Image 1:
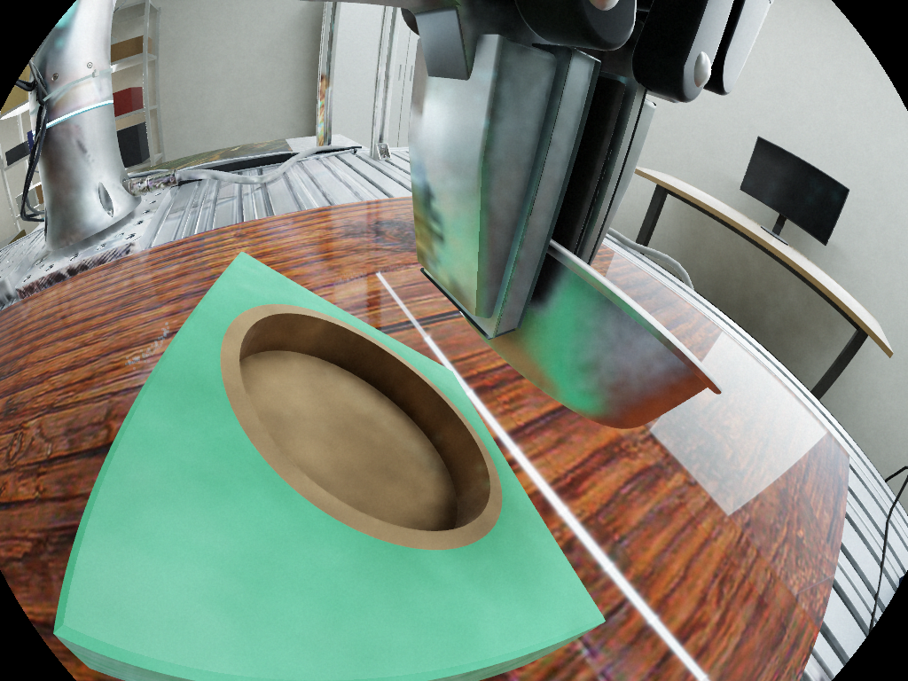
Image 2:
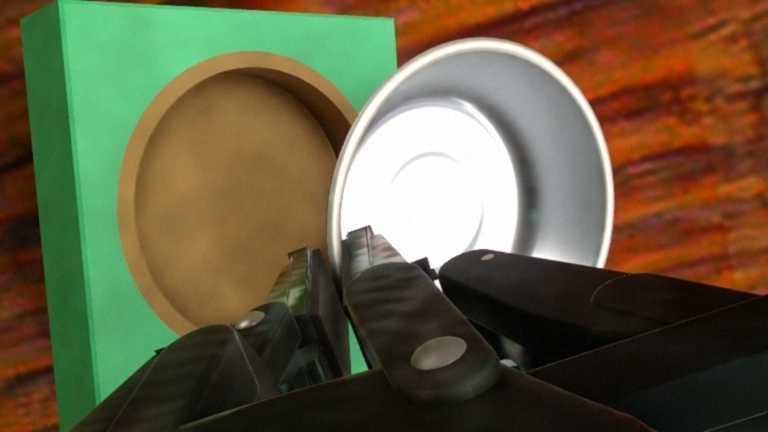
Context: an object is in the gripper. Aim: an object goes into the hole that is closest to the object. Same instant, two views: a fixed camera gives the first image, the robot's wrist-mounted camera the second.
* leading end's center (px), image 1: [541, 352]
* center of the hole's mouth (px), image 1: [378, 404]
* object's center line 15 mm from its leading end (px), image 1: [578, 303]
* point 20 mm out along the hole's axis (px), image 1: [430, 338]
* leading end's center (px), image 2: [430, 208]
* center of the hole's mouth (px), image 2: [265, 205]
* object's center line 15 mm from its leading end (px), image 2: [468, 215]
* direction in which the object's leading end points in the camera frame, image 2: [-0.52, -0.10, 0.85]
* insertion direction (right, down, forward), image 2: [-0.63, -0.01, 0.78]
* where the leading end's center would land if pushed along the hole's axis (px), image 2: [348, 208]
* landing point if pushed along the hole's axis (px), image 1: [459, 443]
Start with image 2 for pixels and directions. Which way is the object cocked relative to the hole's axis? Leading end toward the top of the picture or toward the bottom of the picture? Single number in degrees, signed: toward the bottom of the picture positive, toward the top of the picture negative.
-6
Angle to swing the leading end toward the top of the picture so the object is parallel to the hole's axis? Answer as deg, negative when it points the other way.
-6
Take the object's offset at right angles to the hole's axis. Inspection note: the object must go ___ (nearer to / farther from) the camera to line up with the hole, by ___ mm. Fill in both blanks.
Nearer to, 25.5 mm
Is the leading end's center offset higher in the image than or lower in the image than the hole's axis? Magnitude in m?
0.0008 m lower
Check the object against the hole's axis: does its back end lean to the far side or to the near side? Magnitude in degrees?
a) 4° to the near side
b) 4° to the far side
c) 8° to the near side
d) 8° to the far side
c
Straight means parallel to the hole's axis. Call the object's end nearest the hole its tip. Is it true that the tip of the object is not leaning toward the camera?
Yes
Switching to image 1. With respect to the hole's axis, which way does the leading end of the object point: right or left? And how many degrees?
3° right
